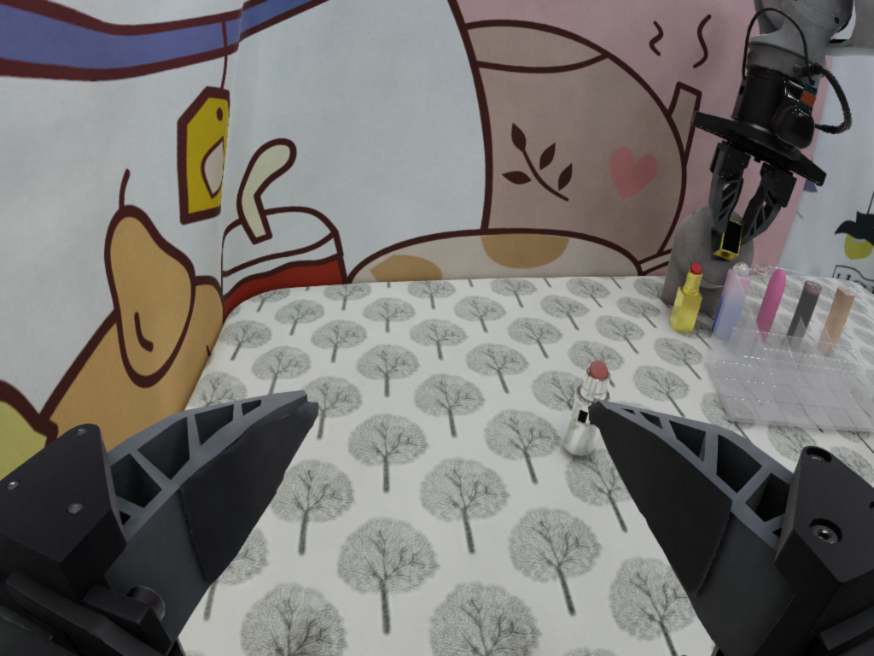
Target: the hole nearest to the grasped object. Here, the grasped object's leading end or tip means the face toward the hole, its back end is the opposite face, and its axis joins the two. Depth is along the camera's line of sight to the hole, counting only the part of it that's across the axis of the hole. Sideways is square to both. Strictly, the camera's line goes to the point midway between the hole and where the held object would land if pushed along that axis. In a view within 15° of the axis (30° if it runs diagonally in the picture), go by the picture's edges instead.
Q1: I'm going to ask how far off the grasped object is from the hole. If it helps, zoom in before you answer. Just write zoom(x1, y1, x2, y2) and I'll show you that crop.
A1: zoom(690, 190, 790, 290)
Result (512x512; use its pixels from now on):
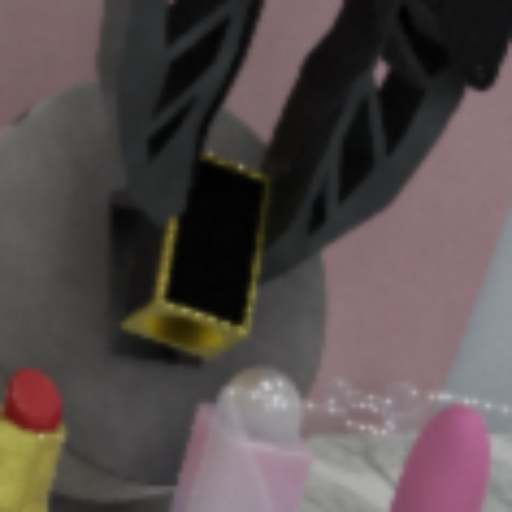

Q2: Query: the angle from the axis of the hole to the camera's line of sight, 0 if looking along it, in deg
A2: 28°

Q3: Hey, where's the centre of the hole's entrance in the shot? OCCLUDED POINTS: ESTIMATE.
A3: (156, 277)

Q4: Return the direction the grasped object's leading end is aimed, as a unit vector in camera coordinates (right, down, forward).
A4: [0.24, 0.09, 0.97]

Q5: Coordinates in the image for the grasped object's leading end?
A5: (177, 266)

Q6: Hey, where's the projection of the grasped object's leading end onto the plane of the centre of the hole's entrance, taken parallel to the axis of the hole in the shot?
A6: (153, 276)

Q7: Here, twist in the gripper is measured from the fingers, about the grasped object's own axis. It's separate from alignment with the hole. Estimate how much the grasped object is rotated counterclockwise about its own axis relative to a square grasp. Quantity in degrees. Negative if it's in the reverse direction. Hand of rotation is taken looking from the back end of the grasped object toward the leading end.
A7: 2

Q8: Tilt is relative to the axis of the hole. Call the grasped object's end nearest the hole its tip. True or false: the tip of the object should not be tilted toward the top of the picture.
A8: False

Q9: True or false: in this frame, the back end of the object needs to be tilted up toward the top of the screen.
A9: False

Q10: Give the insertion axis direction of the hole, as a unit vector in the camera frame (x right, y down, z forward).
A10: [0.18, 0.00, 0.98]

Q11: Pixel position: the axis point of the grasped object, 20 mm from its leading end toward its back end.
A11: (213, 239)

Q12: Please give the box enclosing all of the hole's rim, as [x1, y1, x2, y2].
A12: [109, 188, 202, 367]

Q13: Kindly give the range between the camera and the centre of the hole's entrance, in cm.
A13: 50.5 cm

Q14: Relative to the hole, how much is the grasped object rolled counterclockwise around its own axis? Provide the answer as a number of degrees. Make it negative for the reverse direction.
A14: -12

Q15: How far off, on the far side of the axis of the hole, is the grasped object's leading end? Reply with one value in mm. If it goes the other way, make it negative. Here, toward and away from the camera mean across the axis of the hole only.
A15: -0.6
